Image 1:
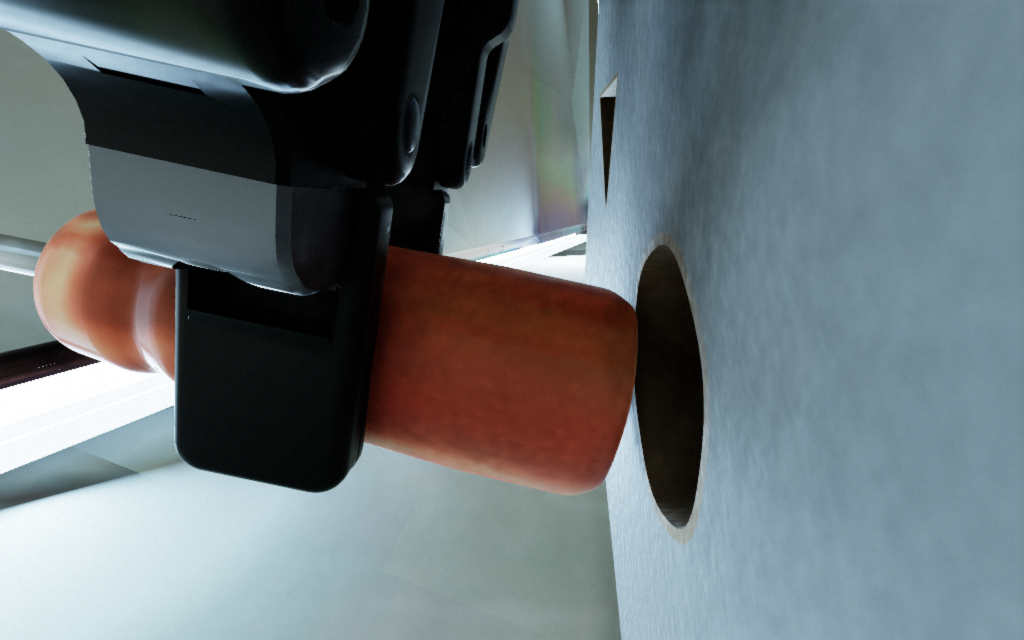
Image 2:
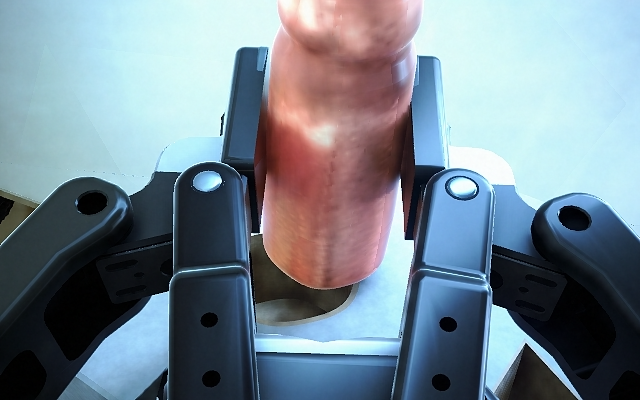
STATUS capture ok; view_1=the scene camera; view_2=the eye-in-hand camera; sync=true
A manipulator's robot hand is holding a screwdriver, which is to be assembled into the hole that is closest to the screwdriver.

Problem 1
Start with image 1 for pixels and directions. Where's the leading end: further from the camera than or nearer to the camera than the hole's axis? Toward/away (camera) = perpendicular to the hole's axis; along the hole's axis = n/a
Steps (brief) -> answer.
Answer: Image 1: leading end at (612, 394), hole at (658, 380)
Image 2: leading end at (325, 244), hole at (286, 272)
Let g be the gap along the axis, d the offset away from image 1's camera, and s the offset downward in image 1
s ≈ 2.0 mm
In image 1 it looks 7.1 mm out along the axis: 0.98 g + 0.22 d = 7.1
In image 2 it looks 10.2 mm across the axis (right is positive): 0.93 d - 0.36 s = 10.2
Solving: g = 4.6 mm, d = 11.7 mm
Answer: further
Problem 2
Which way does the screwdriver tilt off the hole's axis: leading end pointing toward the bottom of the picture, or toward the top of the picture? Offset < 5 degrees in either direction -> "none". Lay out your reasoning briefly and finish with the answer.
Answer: Leading end at (612, 394)
50 mm back along its center line: (311, 326)
If it were straight, that would be at (311, 398)
The difference has a component of 70.7 px toward the top of the picture
At about 6.05 px/mm, that's 70.7 / 6.05 = 11.7 mm
Its back end leans asin(11.7 / 50) = 14° that way, so its leading end points toward the bottom of the picture
Answer: down
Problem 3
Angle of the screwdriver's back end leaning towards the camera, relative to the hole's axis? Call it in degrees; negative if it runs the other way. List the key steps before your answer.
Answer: If it were straight, the screwdriver would be seen about 83° from end-on
It's seen about 78° from end-on
Its back end leans 83 - 78 = 5° nearer to the camera, so its leading end points further from the camera
Answer: +5
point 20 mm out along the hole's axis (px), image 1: (510, 382)
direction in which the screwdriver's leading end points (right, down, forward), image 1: [0.98, 0.22, -0.03]
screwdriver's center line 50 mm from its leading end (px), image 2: (340, 103)
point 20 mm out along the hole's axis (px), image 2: (287, 210)
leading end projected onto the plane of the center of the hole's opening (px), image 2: (324, 258)
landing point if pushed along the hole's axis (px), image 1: (642, 394)
